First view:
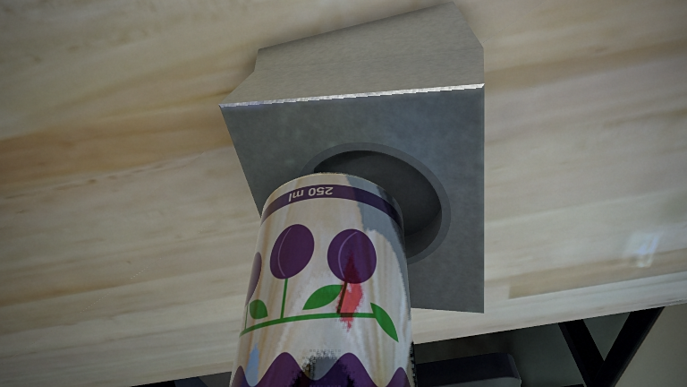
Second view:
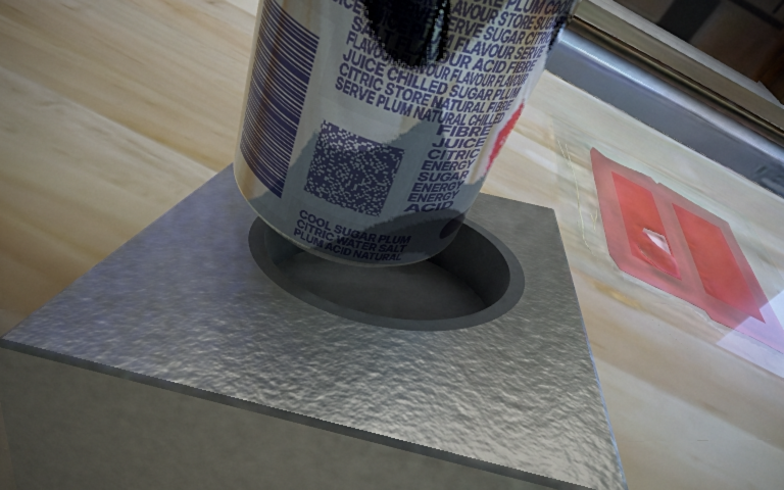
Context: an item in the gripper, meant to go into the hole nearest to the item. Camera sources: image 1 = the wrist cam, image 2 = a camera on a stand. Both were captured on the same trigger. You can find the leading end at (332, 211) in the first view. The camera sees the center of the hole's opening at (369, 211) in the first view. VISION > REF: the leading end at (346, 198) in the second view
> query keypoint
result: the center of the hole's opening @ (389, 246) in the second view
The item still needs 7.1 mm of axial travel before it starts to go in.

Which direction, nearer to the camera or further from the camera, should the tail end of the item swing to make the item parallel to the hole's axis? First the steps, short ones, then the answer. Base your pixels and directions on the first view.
If it were straight, the item would be seen about 42° from end-on
It's seen about 50° from end-on
Its tail end leans 50 - 42 = 8° further from the camera, so its leading end points nearer to the camera
So: nearer
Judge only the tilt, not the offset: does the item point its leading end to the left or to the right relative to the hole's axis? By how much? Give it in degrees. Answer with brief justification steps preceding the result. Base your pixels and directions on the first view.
Leading end at (332, 211)
50 mm back along its center line: (327, 335)
If it were straight, that would be at (289, 315)
The difference has a component of 42.0 px to the right
At about 3.28 px/mm, that's 42.0 / 3.28 = 12.8 mm
Its tail end leans asin(12.8 / 50) = 15° that way, so its leading end points to the left
So: left, 15 degrees
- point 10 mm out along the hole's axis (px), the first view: (364, 227)
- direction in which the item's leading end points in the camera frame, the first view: [0.02, -0.74, 0.67]
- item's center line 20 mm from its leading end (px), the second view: (371, 126)
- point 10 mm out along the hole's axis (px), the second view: (397, 207)
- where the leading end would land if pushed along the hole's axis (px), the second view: (342, 225)
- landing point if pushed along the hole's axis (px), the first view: (337, 200)
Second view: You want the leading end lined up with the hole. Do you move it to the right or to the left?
right
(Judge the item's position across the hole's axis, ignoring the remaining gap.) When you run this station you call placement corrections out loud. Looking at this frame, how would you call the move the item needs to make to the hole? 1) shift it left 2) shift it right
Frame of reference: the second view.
2
